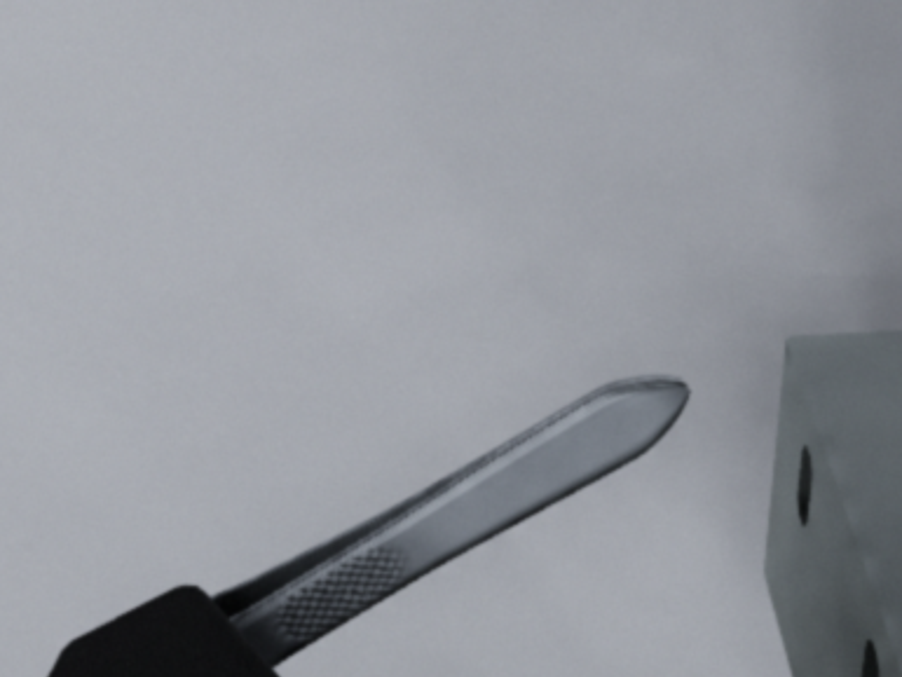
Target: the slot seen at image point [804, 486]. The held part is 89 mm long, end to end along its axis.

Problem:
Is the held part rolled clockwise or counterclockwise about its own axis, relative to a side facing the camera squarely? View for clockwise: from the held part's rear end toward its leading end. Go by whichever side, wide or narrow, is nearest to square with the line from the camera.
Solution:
Clockwise

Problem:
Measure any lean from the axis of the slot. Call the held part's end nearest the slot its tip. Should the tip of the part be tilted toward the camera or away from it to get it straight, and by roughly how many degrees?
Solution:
Away from the camera, 6°

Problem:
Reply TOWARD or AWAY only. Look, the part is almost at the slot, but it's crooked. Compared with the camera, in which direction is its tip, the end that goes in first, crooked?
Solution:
TOWARD

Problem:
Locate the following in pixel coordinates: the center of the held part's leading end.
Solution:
(685, 384)

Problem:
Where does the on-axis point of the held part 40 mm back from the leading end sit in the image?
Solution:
(304, 600)

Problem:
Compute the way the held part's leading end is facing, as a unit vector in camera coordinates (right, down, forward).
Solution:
[0.86, -0.50, -0.05]

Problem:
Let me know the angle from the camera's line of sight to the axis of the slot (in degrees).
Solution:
78°

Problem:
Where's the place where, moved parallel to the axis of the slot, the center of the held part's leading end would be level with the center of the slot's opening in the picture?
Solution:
(795, 379)

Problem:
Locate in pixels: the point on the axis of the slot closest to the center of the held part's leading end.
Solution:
(693, 491)
